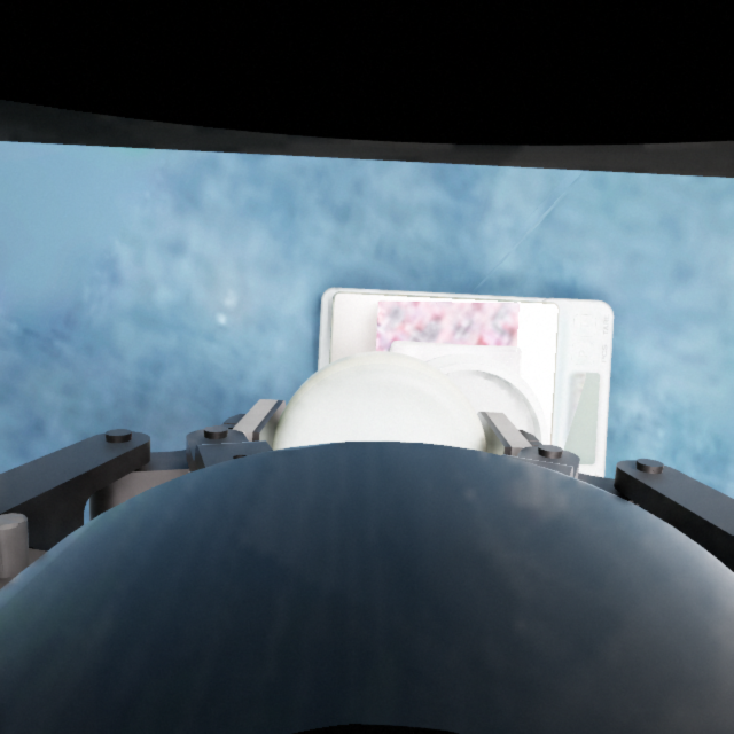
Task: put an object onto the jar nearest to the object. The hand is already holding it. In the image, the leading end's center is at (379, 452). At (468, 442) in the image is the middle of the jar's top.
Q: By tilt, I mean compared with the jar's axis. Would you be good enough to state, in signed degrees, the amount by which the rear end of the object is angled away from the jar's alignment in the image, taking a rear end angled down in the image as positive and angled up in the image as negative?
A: +8°
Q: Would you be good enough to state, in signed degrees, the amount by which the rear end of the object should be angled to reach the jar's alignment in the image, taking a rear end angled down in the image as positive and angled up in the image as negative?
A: -8°
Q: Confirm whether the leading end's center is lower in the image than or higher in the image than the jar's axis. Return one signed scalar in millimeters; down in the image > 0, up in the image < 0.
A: 2.0
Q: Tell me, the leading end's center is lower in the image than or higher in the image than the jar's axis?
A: lower
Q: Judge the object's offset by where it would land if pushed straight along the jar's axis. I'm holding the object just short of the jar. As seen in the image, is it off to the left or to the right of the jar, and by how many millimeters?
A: To the left, 25.0 mm
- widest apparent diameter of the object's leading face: 205 px
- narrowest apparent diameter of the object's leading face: 196 px
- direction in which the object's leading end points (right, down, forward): [0.02, -0.16, 0.99]
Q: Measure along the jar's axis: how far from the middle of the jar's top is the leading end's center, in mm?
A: Hard to tell when looking along the axis: roughly 0 to 17 mm. A look from the side would settle it.
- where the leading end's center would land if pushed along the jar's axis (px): (379, 449)
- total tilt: 8 deg
